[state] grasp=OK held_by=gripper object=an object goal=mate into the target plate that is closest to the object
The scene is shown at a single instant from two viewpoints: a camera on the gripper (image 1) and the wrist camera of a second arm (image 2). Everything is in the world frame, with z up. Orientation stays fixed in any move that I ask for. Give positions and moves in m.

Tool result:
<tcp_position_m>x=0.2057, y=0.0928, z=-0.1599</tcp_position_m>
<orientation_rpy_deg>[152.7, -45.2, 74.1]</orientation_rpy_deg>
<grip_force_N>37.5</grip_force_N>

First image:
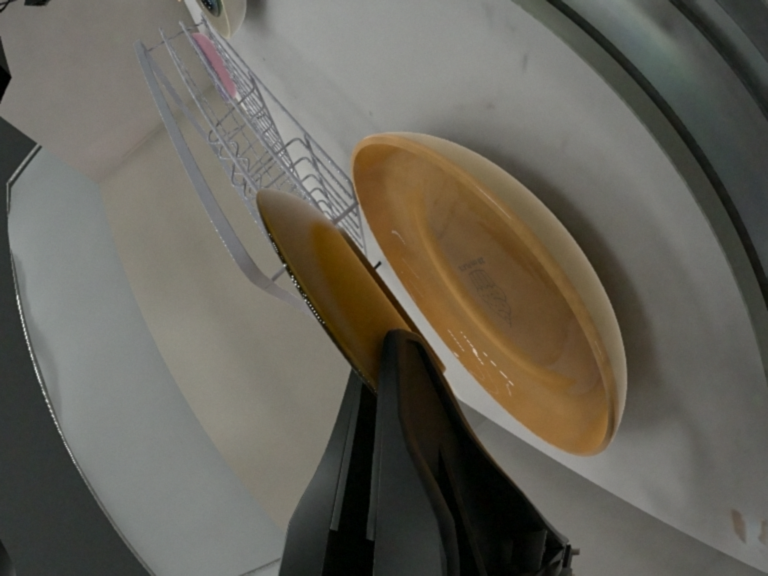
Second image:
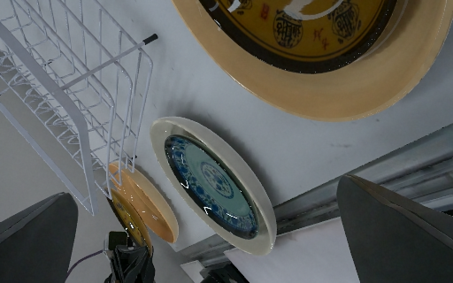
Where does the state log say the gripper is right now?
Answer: x=0.2057, y=0.0928, z=-0.1599
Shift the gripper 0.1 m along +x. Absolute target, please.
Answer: x=0.3057, y=0.0928, z=-0.1599
